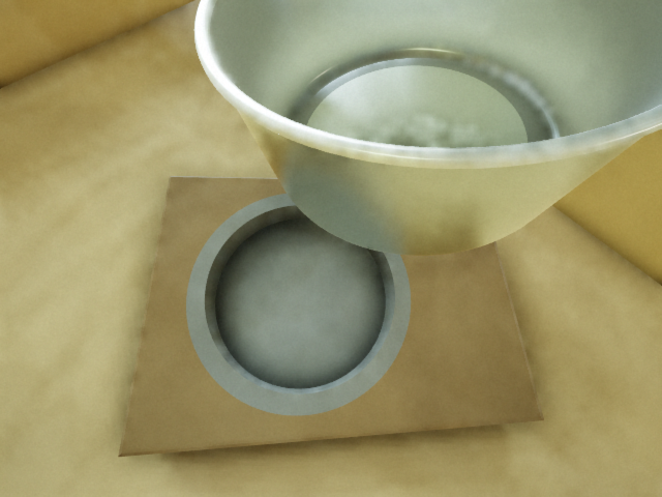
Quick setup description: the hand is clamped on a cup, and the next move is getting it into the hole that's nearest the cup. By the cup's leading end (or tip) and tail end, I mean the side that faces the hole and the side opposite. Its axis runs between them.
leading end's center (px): (407, 136)
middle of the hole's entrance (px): (303, 288)
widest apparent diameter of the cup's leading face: 280 px
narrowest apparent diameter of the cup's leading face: 203 px
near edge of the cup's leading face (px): (372, 253)
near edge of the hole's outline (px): (265, 388)
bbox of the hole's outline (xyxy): [205, 205, 394, 394]
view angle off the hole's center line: 12°
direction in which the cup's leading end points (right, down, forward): [0.12, 0.42, 0.90]
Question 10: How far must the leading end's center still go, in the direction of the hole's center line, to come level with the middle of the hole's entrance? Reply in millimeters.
Can't tell exactly when looking along the axis: probably 36 to 47 mm. A side view would settle it.
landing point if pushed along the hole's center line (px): (364, 222)
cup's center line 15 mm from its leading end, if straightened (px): (443, 63)
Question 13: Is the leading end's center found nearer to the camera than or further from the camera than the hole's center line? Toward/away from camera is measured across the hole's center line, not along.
further
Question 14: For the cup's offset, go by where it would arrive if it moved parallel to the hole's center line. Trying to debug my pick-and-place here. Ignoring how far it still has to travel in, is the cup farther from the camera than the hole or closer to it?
Farther
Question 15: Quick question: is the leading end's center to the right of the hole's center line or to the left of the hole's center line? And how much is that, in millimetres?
12 mm right
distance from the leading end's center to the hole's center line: 30 mm
